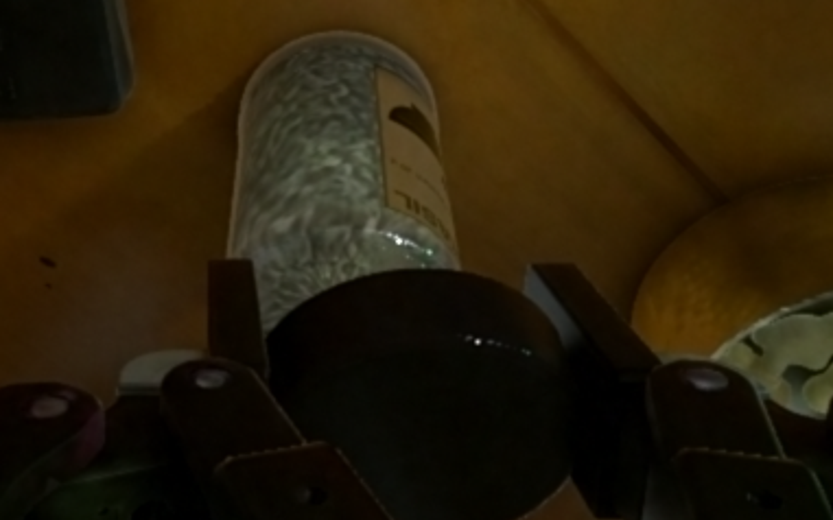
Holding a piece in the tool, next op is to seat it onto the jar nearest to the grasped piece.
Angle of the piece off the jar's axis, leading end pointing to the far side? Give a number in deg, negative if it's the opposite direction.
-4

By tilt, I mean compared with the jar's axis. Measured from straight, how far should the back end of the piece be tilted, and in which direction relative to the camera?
4°, toward the camera

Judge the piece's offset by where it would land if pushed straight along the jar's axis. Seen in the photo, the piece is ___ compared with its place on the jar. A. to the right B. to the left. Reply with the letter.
A

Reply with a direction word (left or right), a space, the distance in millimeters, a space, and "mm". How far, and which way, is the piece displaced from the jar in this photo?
right 9.3 mm

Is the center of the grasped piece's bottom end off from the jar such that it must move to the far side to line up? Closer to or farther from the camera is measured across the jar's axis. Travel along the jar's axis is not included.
Yes

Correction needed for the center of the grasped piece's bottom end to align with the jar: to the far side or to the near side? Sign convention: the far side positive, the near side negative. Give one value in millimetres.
15.4

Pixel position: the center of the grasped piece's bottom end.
x=405, y=381

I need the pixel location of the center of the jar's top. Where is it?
x=342, y=333

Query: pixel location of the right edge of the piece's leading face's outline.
x=564, y=368

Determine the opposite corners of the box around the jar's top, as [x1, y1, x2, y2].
[216, 232, 471, 421]

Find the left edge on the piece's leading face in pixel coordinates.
x=249, y=394

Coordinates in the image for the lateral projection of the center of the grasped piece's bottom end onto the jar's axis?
x=345, y=455

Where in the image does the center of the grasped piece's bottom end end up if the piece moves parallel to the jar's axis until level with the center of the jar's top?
x=394, y=261
